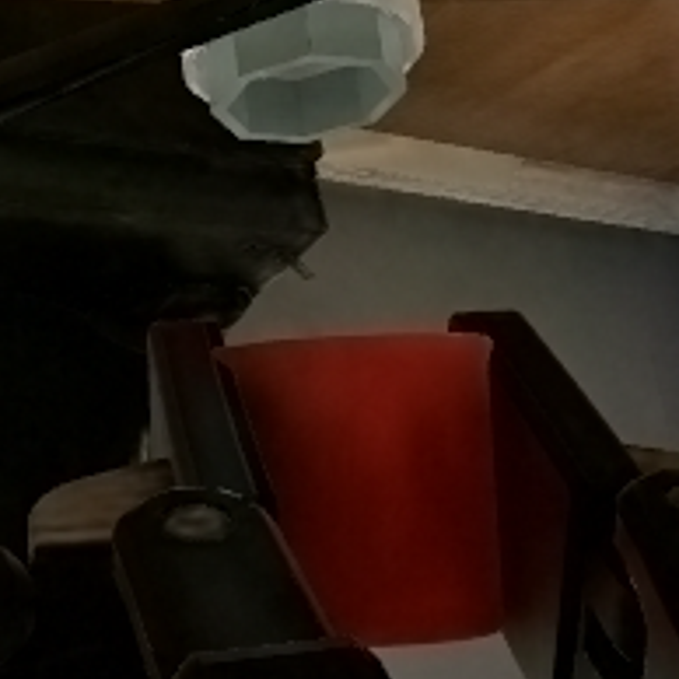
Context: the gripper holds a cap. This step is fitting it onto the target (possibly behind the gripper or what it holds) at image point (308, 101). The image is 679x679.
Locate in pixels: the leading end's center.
[344, 345]
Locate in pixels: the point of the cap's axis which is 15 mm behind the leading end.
[354, 508]
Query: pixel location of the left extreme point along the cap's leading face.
[202, 353]
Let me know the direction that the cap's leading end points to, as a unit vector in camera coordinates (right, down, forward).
[-0.04, -0.99, 0.11]
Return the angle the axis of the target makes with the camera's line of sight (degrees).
63.8
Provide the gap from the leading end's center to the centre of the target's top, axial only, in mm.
24.7
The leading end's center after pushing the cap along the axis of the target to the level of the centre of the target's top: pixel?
[311, 108]
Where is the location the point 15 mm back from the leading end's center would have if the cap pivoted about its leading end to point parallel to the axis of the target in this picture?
[365, 503]
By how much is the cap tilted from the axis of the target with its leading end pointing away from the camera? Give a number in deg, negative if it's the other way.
-14.2
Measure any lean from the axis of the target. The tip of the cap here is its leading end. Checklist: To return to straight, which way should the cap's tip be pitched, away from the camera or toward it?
The tip should be pitched 14.2° away from the camera.
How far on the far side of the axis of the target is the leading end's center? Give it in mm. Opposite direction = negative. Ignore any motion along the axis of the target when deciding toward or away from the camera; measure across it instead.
1.7
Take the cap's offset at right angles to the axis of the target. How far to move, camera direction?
1.7 mm toward the camera.
